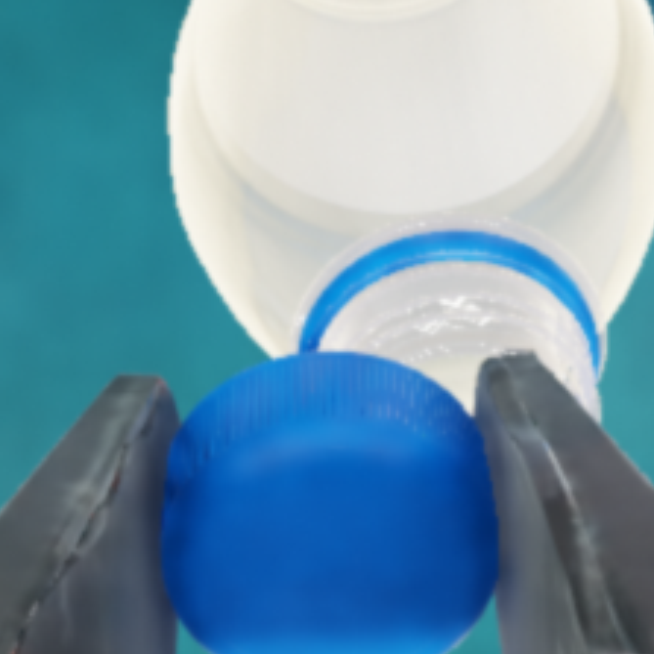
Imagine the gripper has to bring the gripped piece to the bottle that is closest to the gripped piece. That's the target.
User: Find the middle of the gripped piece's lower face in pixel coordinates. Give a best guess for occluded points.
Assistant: (327, 488)
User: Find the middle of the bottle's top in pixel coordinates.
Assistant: (460, 451)
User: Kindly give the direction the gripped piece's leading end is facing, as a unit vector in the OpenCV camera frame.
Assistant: [-0.02, -0.61, 0.79]
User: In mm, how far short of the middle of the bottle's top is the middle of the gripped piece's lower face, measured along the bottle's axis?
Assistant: 4 mm
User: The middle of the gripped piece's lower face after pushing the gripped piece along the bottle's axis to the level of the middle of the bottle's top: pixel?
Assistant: (326, 461)
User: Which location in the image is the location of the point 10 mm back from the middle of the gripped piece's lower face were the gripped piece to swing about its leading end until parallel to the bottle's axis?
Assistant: (329, 561)
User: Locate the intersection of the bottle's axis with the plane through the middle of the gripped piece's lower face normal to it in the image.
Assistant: (464, 478)
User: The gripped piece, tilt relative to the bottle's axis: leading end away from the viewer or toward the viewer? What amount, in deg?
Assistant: 3° away
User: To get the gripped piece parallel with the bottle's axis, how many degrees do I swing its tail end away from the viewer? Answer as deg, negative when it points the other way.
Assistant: 3
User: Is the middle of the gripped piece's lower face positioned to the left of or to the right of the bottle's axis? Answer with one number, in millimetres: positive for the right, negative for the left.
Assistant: -13
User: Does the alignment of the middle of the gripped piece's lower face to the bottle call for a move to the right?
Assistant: yes
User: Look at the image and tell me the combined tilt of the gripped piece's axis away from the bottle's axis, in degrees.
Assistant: 3
